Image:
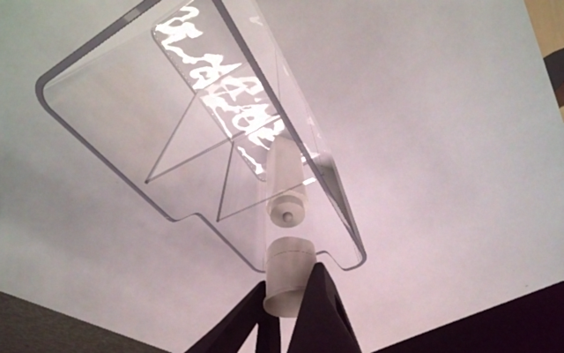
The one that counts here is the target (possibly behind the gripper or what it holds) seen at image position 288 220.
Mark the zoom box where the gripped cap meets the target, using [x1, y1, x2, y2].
[230, 180, 360, 310]
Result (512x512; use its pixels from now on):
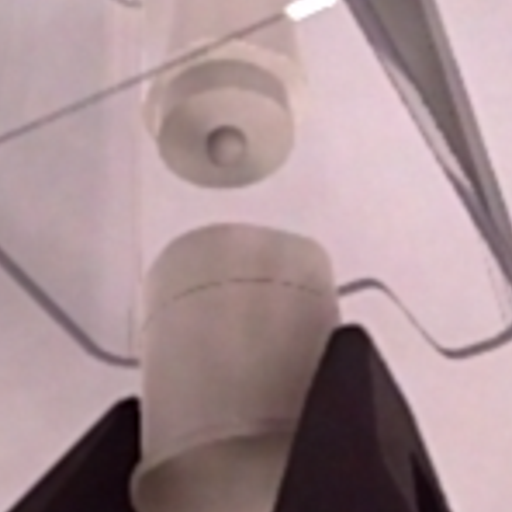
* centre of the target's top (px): [227, 160]
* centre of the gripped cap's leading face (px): [236, 280]
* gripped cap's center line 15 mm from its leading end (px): [247, 394]
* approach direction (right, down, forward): [-0.04, -0.59, 0.80]
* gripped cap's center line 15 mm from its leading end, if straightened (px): [244, 387]
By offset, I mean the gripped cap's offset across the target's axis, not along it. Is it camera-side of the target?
No.
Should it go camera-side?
Yes.
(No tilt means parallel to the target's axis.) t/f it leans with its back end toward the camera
false
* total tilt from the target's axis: 6.0 degrees
